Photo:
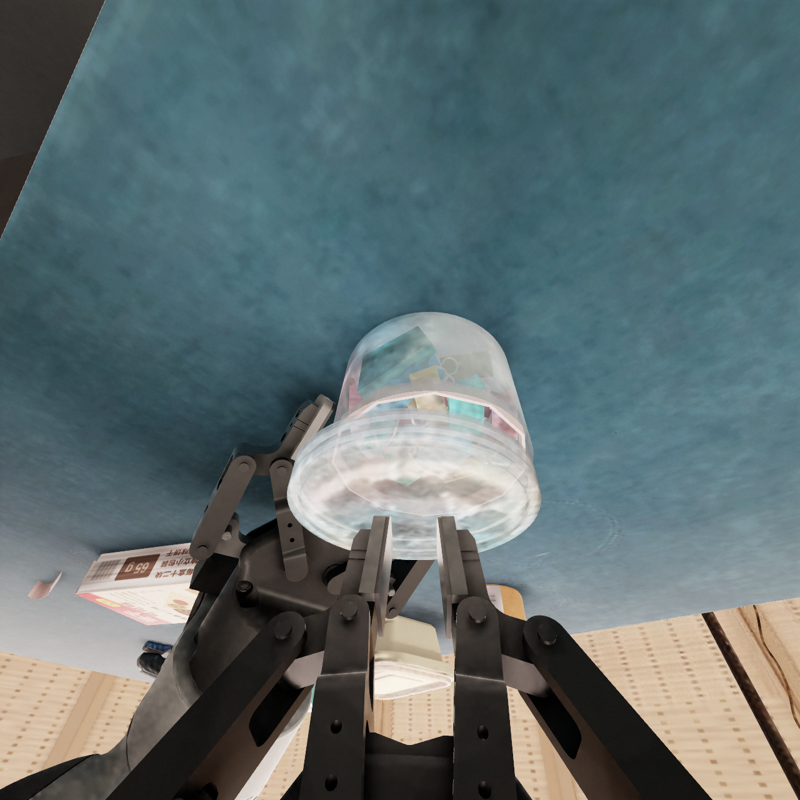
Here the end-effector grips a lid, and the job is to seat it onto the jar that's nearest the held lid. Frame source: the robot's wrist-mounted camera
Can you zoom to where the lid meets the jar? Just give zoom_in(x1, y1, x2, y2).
zoom_in(160, 220, 540, 600)
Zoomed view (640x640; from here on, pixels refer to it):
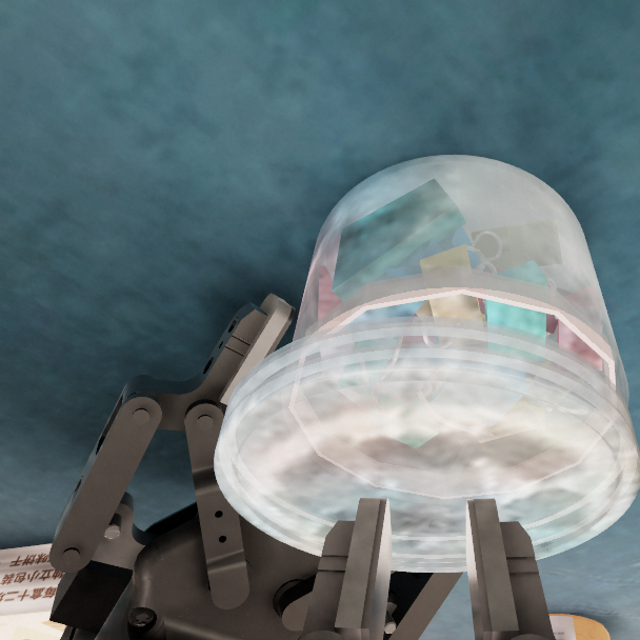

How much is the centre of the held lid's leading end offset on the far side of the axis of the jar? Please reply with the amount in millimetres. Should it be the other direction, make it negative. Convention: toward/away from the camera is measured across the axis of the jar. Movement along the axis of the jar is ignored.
-7.3

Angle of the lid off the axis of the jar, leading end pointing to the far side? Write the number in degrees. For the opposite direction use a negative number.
-4

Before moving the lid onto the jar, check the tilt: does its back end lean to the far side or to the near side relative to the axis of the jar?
Far side

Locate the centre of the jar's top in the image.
(454, 411)

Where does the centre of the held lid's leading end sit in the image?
(425, 449)

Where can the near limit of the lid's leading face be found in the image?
(420, 316)

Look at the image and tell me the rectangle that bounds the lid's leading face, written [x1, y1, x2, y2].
[225, 316, 631, 533]

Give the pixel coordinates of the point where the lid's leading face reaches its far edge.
(428, 533)

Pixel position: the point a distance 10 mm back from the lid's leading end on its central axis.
(425, 485)

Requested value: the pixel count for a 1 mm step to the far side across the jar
2.2

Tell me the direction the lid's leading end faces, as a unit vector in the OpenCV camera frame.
[0.03, -0.72, 0.69]

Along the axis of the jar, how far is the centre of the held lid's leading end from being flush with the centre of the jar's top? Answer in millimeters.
17.9 mm

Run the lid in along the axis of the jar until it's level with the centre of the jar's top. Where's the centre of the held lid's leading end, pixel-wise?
(426, 395)

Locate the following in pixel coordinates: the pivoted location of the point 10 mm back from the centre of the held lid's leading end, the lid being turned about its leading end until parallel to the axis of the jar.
(424, 484)
